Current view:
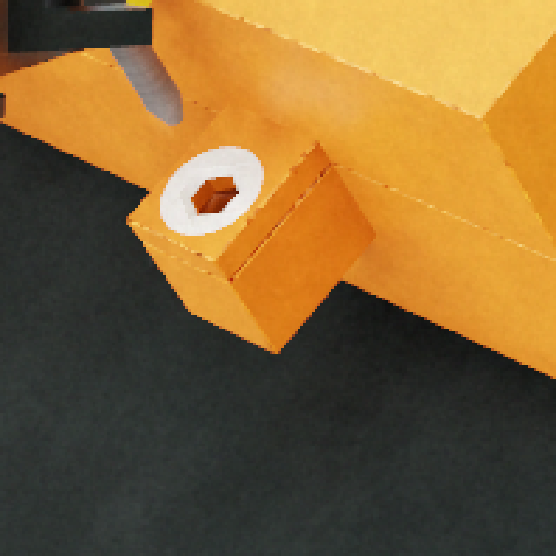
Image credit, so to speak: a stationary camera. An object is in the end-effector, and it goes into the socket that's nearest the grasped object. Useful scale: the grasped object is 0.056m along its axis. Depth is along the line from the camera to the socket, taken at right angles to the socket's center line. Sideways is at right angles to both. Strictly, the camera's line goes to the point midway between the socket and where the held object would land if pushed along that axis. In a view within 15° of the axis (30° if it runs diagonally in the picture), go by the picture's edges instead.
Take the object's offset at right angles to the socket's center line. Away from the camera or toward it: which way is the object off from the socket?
away
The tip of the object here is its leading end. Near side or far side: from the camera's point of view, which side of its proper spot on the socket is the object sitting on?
Far side
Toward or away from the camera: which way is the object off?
Away from the camera
